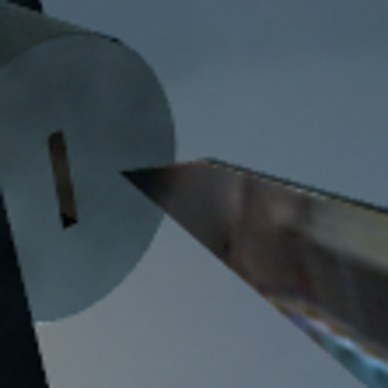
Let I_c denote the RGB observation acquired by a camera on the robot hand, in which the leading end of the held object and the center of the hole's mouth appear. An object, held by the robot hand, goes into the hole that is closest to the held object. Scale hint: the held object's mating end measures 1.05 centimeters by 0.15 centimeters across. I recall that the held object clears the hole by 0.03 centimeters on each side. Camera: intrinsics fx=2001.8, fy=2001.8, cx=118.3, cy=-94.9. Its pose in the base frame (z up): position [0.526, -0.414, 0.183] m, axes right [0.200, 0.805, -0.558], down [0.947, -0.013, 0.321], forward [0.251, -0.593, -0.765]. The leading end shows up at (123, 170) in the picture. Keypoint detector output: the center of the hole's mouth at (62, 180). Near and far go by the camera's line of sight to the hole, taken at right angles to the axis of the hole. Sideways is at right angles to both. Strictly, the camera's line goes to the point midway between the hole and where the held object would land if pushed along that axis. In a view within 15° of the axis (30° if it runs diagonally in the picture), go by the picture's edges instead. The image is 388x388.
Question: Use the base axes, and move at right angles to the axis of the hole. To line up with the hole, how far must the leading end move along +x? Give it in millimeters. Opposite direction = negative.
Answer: 0.5
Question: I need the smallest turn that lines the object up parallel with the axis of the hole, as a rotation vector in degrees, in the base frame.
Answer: [-7, 2, -5]
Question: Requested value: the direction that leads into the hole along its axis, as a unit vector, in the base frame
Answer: [-0.08, -0.95, -0.29]
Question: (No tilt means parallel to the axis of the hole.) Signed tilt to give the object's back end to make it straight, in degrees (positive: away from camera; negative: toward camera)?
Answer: +9°
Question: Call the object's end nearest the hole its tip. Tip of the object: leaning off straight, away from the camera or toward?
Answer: Away
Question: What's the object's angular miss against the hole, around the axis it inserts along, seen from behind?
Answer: 14 degrees clockwise
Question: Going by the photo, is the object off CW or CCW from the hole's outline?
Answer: It's off 14° CW.
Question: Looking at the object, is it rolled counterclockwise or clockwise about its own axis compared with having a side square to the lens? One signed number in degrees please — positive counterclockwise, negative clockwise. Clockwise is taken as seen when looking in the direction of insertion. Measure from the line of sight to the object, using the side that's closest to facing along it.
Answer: 26
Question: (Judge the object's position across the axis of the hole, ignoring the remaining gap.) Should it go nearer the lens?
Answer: Yes
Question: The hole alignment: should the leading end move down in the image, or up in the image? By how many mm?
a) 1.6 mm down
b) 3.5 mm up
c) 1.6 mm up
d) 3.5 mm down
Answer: d
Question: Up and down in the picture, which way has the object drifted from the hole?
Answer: Up
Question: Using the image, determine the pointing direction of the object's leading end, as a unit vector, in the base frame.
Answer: [0.03, -0.91, -0.41]
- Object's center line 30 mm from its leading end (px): (282, 237)
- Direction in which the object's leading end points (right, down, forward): [-0.50, -0.10, 0.86]
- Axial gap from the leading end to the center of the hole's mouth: 4.8 mm
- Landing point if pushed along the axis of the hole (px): (96, 158)
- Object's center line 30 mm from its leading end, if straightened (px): (318, 251)
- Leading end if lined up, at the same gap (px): (89, 191)
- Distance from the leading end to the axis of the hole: 4.8 mm
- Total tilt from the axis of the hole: 9°
